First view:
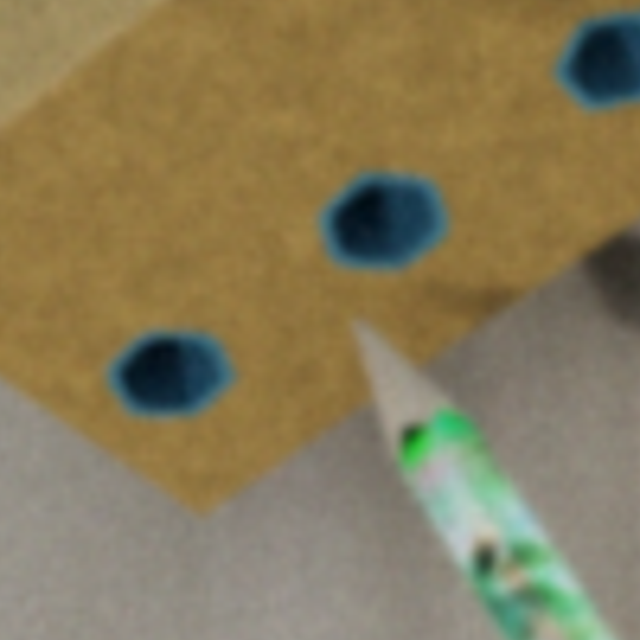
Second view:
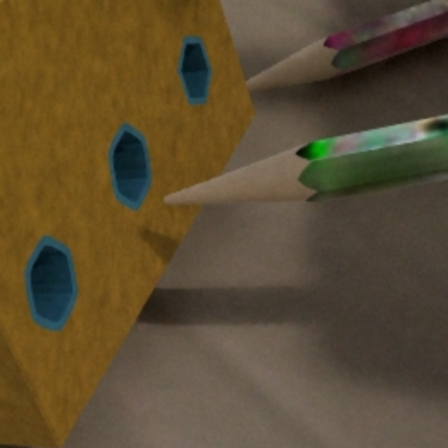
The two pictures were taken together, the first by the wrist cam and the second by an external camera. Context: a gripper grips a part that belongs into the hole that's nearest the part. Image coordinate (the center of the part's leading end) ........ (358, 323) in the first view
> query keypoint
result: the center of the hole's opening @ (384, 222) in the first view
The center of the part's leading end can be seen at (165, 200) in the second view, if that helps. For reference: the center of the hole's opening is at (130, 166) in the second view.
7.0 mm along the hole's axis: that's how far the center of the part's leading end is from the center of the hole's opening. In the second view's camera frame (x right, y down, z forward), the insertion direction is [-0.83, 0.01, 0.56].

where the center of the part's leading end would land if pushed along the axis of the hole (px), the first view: (346, 269)
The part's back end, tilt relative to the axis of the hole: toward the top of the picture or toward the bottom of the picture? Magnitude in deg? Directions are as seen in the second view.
up, 7 degrees
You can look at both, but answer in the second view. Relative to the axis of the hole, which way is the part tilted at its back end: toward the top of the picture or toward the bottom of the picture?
up
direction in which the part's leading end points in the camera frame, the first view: [-0.48, -0.56, 0.68]
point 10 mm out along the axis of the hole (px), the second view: (197, 162)
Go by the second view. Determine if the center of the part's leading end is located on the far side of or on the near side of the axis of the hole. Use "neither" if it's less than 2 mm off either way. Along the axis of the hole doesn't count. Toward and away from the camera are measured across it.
near side
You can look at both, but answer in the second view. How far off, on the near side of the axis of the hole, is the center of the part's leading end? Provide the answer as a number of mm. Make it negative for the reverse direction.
3.8
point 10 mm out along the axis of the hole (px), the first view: (403, 299)
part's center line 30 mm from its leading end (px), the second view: (401, 155)
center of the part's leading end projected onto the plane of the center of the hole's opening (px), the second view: (118, 203)
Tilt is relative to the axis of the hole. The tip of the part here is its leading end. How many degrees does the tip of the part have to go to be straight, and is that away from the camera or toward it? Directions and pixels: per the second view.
11°, away from the camera
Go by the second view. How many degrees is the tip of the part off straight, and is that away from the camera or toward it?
11°, toward the camera
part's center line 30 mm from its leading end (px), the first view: (490, 533)
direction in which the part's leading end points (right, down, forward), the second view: [-0.91, 0.16, 0.39]
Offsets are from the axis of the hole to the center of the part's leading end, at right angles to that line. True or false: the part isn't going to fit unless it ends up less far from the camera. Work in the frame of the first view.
True
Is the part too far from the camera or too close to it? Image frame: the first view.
Too far from the camera, by 4.4 mm.
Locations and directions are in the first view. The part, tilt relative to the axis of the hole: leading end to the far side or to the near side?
far side
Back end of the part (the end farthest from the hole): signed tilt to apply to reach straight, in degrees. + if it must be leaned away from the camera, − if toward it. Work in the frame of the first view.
6°
